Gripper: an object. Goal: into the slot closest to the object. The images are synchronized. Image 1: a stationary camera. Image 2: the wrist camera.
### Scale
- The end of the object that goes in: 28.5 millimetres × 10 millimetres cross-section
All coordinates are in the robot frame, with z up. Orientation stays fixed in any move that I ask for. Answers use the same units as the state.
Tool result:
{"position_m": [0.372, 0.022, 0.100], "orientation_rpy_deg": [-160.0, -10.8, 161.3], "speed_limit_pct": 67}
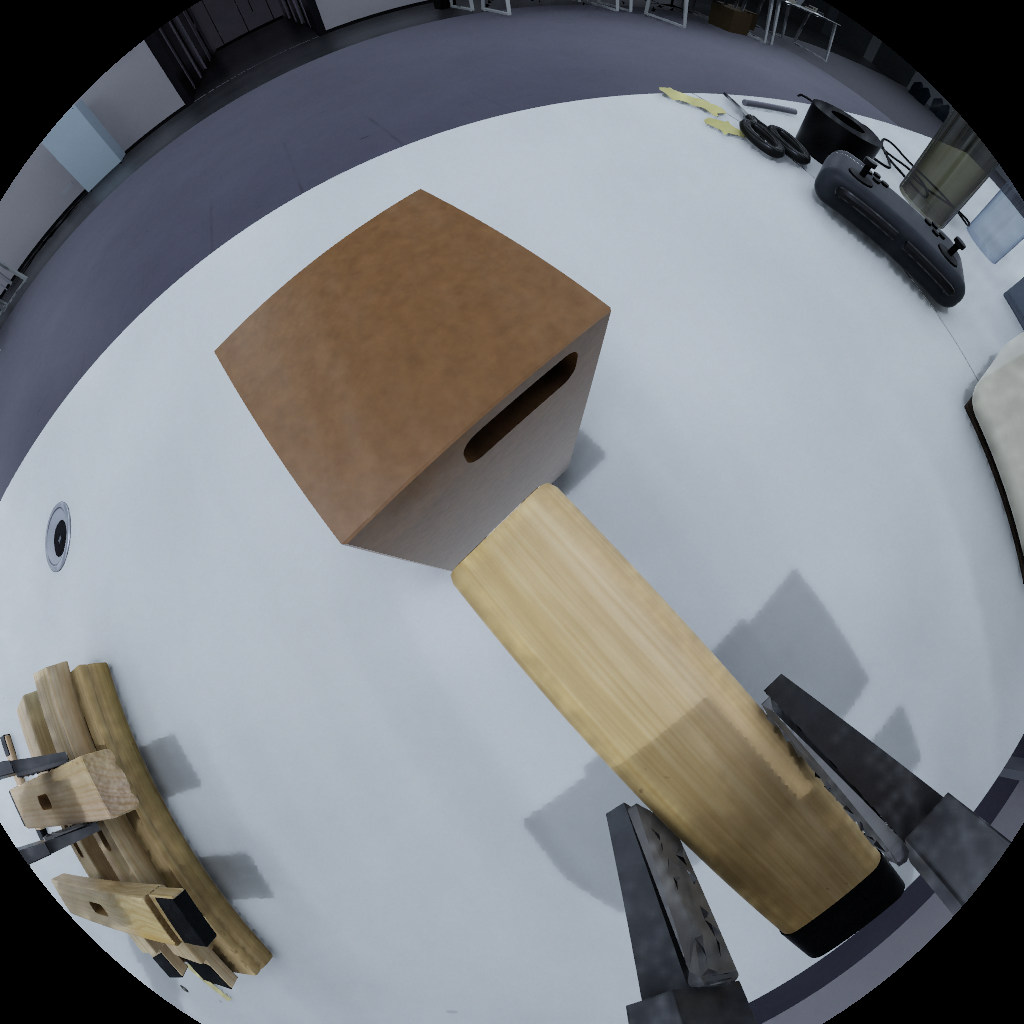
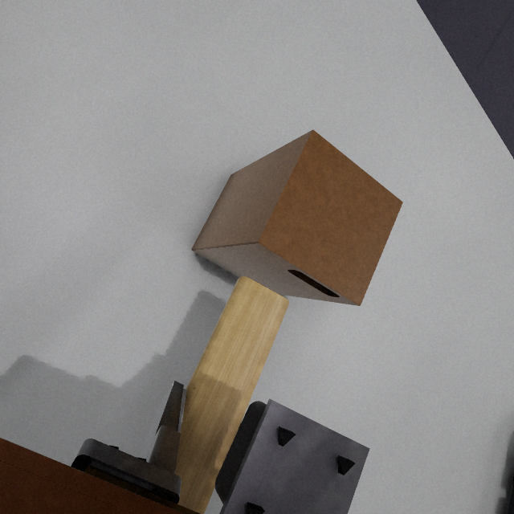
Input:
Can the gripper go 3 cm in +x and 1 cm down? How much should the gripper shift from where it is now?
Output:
[0.030, 0.000, -0.010]

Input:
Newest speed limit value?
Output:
67%
